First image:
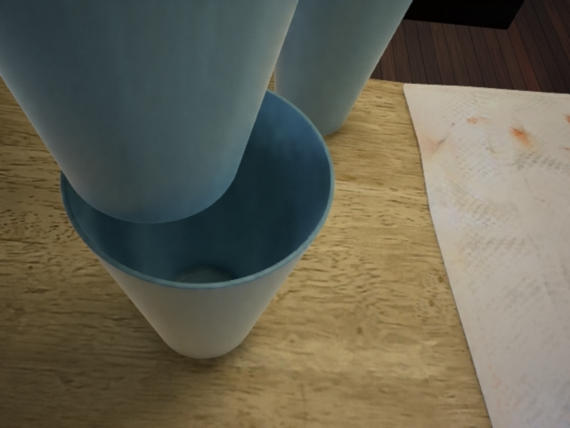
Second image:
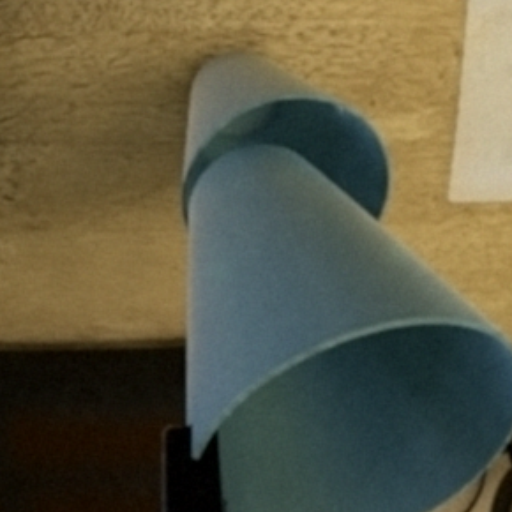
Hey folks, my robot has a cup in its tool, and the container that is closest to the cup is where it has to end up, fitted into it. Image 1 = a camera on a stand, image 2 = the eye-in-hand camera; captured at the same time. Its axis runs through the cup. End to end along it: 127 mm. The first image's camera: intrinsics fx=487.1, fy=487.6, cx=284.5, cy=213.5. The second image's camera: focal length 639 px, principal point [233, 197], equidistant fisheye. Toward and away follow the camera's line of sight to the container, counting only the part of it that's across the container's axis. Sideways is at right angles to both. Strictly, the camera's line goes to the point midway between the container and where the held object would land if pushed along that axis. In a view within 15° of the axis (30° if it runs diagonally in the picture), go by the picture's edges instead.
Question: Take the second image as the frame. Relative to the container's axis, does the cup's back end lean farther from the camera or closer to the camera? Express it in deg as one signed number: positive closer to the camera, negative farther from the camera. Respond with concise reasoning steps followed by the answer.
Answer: If it were straight, the cup would be seen about 32° from end-on
It's seen about 32° from end-on
Its back end leans 32 - 32 = 0°
Answer: 0

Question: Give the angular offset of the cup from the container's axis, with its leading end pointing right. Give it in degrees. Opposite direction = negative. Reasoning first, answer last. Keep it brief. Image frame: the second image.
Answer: Leading end at [255, 204]
50 mm back along its center line: [288, 277]
If it were straight, that would be at [284, 277]
The difference has a component of 3.3 px right
At about 3.04 px/mm, that's 3.3 / 3.04 = 1.1 mm
Its back end leans asin(1.1 / 50) = 1° that way, so its leading end points left
Answer: -1

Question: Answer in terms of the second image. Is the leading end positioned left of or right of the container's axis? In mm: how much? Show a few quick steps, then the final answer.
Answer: Leading end at [255, 204], container at [290, 197]
Gap along the axis ≈ 3.1 mm
Pushed straight in, it lands at [253, 200]
Its miss has a component of 34.6 px left
Scale that way ≈ 2.49 px/mm
Offset = 34.6 / 2.49 = 13.9 mm
Answer: 13.9 mm left

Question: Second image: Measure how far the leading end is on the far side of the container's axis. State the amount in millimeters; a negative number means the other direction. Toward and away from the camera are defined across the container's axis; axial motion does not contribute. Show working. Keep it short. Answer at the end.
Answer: The second image: leading end at [255, 204], container at [290, 197]
The first image: leading end at [155, 155], container at [203, 164]
Let g be the gap along the axis, d the offset away from the second image's camera, and s the offset to the right in the second image
s ≈ -13.9 mm
In the second image it looks -4.0 mm out along the axis: 0.53 g + 0.84 d + 0.04 s = -4.0
In the first image it looks 2.7 mm out along the axis: 0.62 g - 0.74 d + 0.26 s = 2.7
Solving: g = 3.0 mm, d = -6.0 mm
Answer: -6.0

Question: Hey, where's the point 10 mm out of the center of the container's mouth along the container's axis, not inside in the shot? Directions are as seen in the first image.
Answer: [203, 144]

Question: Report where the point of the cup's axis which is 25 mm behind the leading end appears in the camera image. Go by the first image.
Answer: [149, 97]

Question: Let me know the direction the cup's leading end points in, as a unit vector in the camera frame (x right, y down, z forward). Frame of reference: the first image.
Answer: [-0.15, 0.54, 0.83]

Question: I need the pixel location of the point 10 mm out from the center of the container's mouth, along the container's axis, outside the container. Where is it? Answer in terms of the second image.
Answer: [296, 209]

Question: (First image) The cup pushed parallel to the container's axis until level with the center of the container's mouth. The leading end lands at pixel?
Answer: [155, 162]

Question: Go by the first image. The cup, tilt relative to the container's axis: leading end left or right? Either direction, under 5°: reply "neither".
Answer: neither

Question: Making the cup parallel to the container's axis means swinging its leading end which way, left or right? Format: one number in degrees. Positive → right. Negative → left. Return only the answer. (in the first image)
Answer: 1
